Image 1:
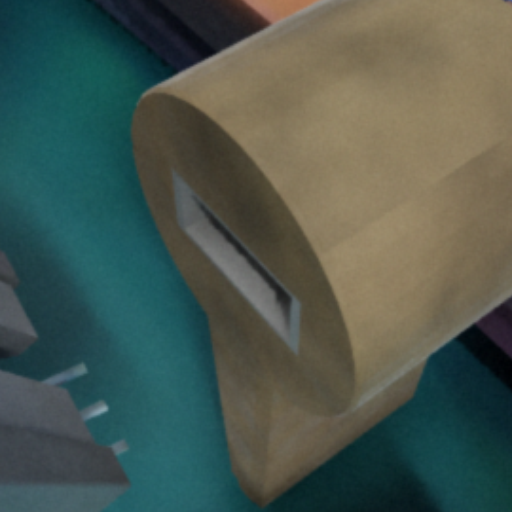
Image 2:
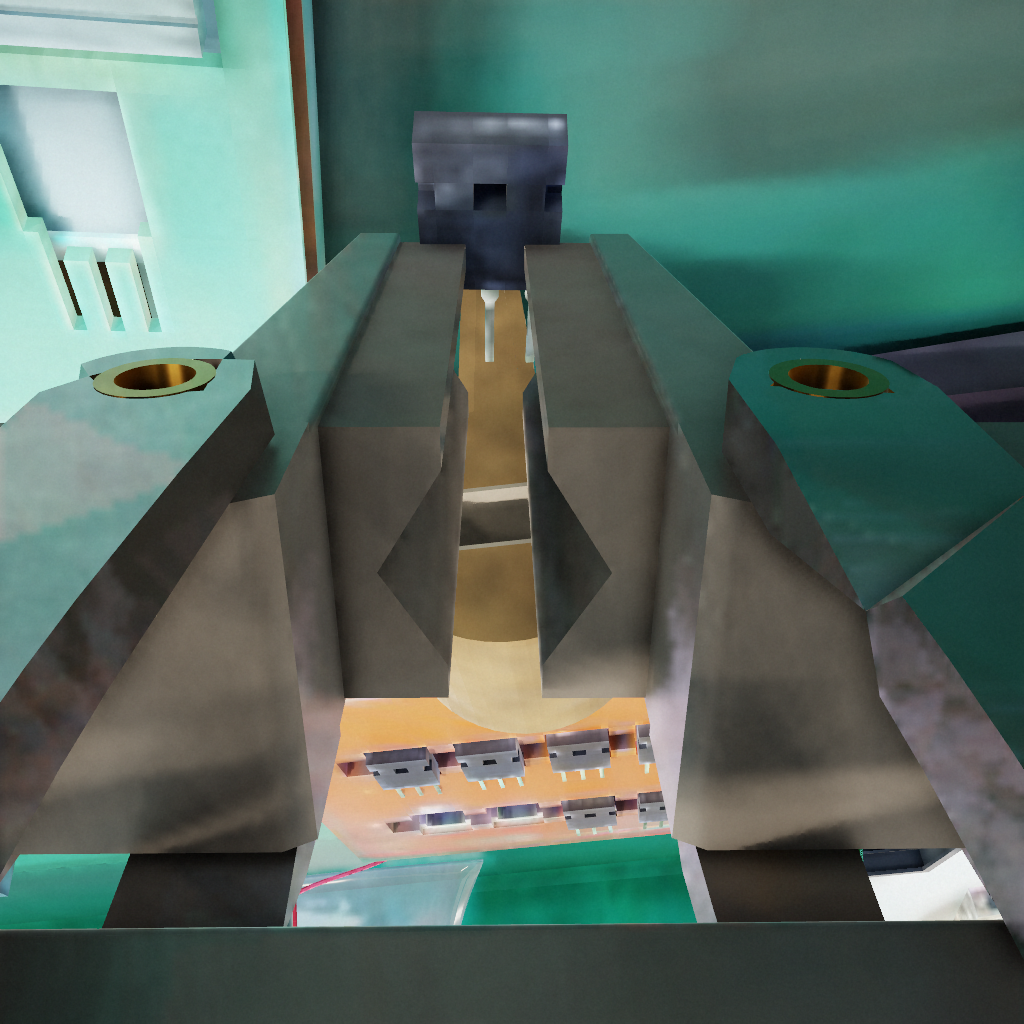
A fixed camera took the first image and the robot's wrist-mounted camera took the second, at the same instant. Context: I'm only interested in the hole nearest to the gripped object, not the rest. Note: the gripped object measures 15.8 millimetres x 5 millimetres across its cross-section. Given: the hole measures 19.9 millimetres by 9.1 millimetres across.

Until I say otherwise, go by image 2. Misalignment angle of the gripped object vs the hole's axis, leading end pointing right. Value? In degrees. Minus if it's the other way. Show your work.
Leading end at (489,360)
30 mm back along its center line: (490,180)
If it were straight, that would be at (456,173)
The difference has a component of 31.7 px right
At about 9.2 px/mm, that's 31.7 / 9.2 = 3.4 mm
Its tail end leans asin(3.4 / 30) = 7° that way, so its leading end points left
Answer: -7
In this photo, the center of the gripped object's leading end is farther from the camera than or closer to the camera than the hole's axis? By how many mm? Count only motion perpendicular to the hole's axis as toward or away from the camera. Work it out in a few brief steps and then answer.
Image 2: leading end at (489,360), hole at (506,514)
Image 1: leading end at (105,404), hole at (233,260)
Let g be the gap along the axis, d the offset away from image 2's camera, and s the offset to the right in image 2
s ≈ 1.6 mm
In image 2 it looks 21.0 mm out along the axis: 0.55 g + 0.83 d - 0.01 s = 21.0
In image 1 it looks 21.1 mm out along the axis: 0.94 g + 0.27 d + 0.2 s = 21.1
Solving: g = 18.3 mm, d = 13.2 mm
Answer: farther, 13.2 mm
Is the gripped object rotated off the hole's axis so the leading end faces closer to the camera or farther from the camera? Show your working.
If it were straight, the gripped object would be seen about 43° from end-on
It's seen about 40° from end-on
Its tail end leans 43 - 40 = 3° closer to the camera, so its leading end points farther from the camera
Answer: farther
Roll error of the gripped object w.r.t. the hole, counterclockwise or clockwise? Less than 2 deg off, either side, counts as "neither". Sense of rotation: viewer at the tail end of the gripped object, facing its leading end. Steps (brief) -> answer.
Across its leading end, its midline runs from (445,359) to (533,360)
Matched to the hole, that would run from (445,361) to (533,358)
So it's rolled about 4° clockwise
Answer: clockwise
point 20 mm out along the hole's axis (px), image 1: (77,357)
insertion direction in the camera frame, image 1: [0.80, -0.49, 0.35]
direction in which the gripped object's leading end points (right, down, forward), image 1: [0.86, -0.38, 0.34]
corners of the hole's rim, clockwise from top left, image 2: (437,495), (571,481), (578,533), (438,548)
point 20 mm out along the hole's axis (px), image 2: (489,428)
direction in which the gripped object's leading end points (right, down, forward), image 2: [-0.02, 0.51, 0.86]
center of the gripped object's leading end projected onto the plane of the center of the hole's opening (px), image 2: (504,442)
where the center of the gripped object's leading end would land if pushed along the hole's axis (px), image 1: (234,321)
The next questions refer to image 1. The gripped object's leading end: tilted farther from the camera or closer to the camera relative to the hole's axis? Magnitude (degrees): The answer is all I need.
closer, 1 deg
